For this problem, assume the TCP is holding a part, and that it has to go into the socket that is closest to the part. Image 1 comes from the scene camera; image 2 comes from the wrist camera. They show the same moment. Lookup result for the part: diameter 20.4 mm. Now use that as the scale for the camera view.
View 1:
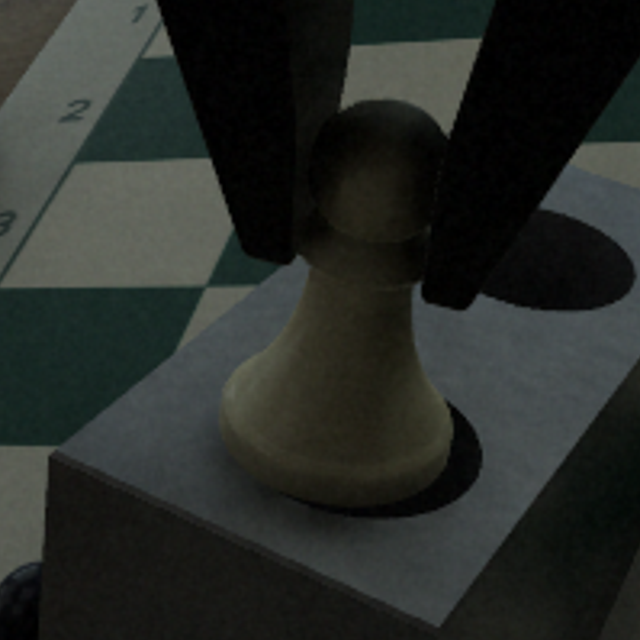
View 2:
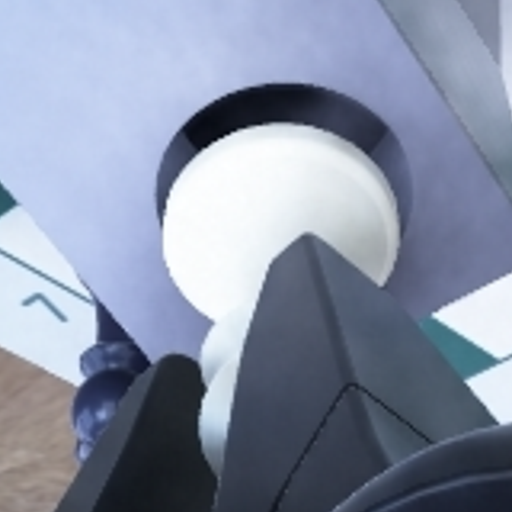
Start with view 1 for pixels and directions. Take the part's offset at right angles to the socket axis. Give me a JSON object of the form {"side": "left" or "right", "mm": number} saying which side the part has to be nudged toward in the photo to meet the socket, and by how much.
{"side": "right", "mm": 2}
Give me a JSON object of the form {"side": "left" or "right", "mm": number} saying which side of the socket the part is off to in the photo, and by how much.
{"side": "left", "mm": 2}
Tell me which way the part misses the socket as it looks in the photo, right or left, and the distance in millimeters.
Left, 2 millimeters
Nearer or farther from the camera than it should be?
nearer
